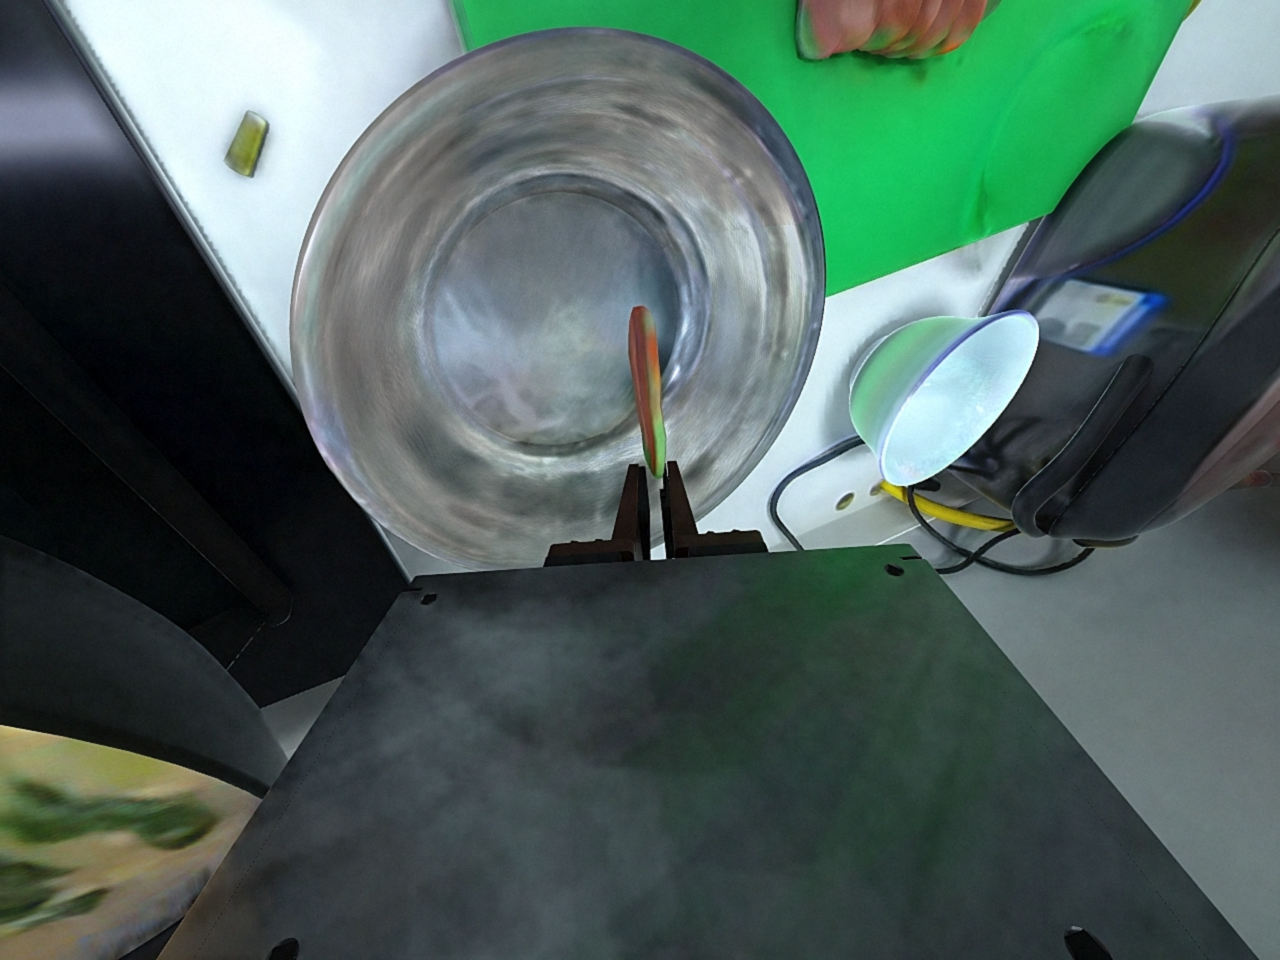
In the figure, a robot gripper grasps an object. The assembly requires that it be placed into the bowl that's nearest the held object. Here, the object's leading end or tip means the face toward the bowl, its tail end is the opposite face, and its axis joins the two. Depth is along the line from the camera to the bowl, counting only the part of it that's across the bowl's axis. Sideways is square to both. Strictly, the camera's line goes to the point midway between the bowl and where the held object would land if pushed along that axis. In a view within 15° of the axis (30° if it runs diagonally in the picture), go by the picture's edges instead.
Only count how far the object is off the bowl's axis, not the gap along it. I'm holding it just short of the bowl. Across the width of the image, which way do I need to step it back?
To the left.
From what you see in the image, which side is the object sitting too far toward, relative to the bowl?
The right
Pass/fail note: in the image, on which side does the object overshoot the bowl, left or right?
Right
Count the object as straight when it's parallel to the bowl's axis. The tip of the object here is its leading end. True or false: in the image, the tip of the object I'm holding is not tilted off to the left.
True
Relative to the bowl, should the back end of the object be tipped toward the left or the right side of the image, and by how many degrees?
Toward the right side, 9 degrees
